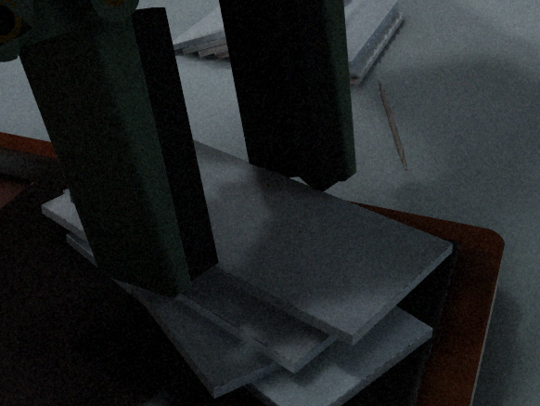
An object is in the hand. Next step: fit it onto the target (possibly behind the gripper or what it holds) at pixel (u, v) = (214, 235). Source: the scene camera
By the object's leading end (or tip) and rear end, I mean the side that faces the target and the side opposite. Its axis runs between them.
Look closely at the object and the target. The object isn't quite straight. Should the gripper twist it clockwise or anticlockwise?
clockwise
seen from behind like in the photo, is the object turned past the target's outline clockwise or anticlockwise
anticlockwise
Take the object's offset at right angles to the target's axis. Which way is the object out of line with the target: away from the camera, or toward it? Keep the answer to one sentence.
It is out of line toward the camera.
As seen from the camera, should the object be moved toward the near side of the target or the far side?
far
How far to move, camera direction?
1.0 mm away from the camera.
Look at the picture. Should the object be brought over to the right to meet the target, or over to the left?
left
